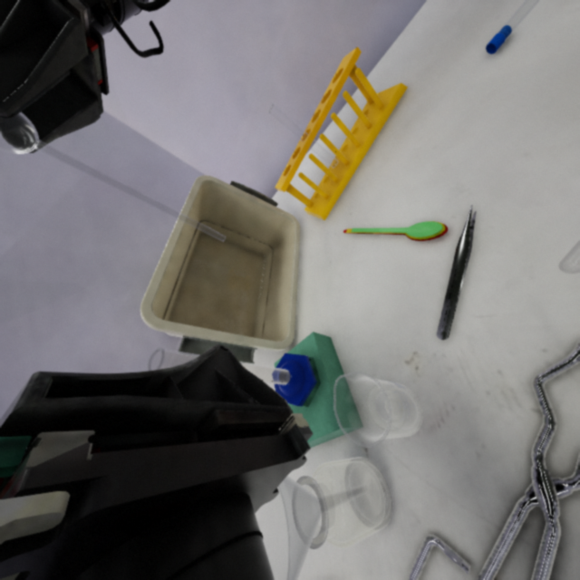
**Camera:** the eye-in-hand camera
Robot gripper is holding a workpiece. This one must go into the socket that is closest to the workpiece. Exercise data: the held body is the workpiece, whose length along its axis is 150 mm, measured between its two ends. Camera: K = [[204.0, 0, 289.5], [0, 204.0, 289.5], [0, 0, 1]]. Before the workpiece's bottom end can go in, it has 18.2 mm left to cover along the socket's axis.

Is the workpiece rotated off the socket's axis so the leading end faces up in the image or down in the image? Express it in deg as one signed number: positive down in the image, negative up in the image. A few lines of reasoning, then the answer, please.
Leading end at [294, 378]
50 mm back along its center line: [264, 374]
If it were straight, that would be at [256, 373]
The difference has a component of 0.3 px down in the image
At about 1.1 px/mm, that's 0.3 / 1.1 = 0.3 mm
Its tail end leans asin(0.3 / 50) = 0° that way
Final answer: 0
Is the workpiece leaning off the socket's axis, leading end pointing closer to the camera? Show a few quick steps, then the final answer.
Leading end at [294, 378]
50 mm back along its center line: [264, 374]
If it were straight, that would be at [256, 373]
The difference has a component of 7.1 px closer to the camera
At about 0.52 px/mm, that's 7.1 / 0.52 = 13.7 mm
Its tail end leans asin(13.7 / 50) = 16° that way, so its leading end points farther from the camera
Final answer: No
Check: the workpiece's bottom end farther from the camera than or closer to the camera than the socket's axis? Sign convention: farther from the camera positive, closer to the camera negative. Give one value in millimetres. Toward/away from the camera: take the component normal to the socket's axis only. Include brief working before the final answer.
Leading end at [294, 378], socket at [302, 379]
Gap along the axis ≈ 18.2 mm
Pushed straight in, it lands at [305, 379]
Its miss has a component of 3.5 px closer to the camera
Scale that way ≈ 0.56 px/mm
Offset = 3.5 / 0.56 = 6.2 mm
Final answer: -6.2
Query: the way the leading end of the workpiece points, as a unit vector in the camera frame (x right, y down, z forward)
[0.58, 0.38, 0.72]
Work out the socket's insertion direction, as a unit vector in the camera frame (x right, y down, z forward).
[0.78, 0.33, 0.53]
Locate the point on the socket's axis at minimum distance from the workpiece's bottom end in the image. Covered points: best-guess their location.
[290, 378]
